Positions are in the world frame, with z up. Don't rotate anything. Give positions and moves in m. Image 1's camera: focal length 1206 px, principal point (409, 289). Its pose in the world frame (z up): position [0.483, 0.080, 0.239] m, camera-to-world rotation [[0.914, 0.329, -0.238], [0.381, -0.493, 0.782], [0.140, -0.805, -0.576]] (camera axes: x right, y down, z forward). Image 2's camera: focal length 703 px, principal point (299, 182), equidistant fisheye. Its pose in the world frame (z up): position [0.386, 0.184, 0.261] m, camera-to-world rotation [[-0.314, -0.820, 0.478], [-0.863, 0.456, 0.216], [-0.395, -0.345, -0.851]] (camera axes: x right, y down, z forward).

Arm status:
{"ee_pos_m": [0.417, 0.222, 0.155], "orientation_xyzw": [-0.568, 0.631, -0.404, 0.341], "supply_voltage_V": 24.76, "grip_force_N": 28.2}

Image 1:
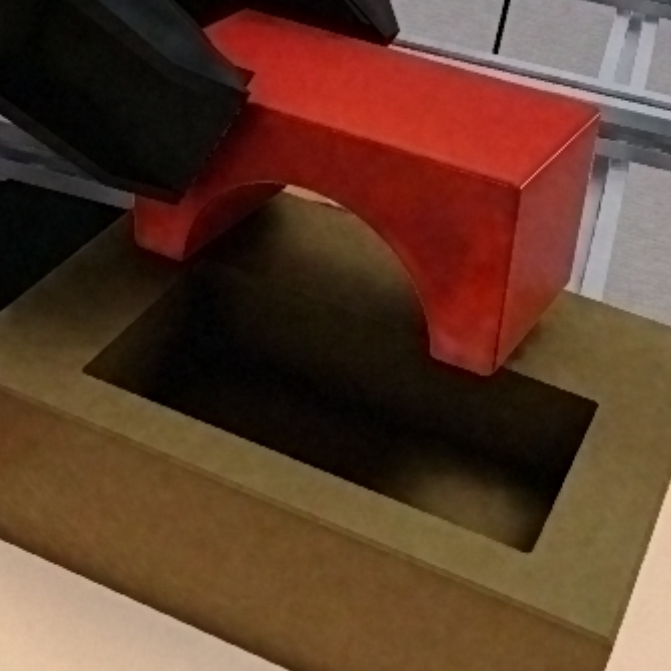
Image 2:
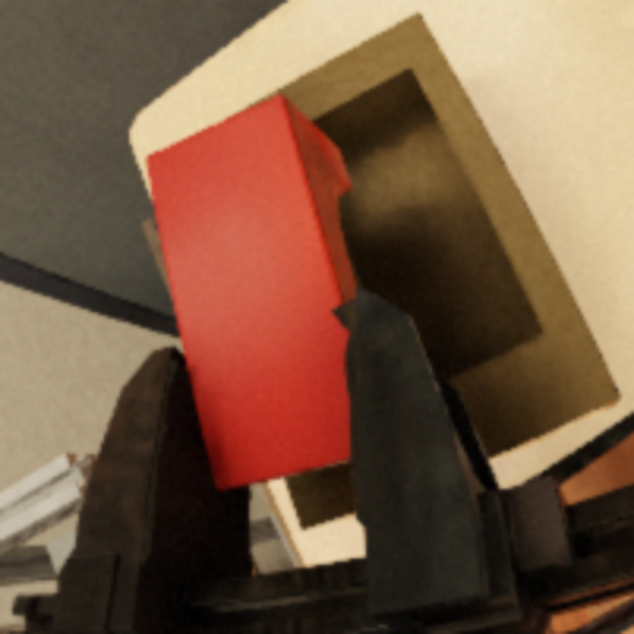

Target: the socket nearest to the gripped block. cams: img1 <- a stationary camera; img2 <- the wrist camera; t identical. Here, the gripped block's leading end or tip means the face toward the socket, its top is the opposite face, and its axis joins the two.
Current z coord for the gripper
0.155 m

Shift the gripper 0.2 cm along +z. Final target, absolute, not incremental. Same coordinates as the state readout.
[0.417, 0.222, 0.157]
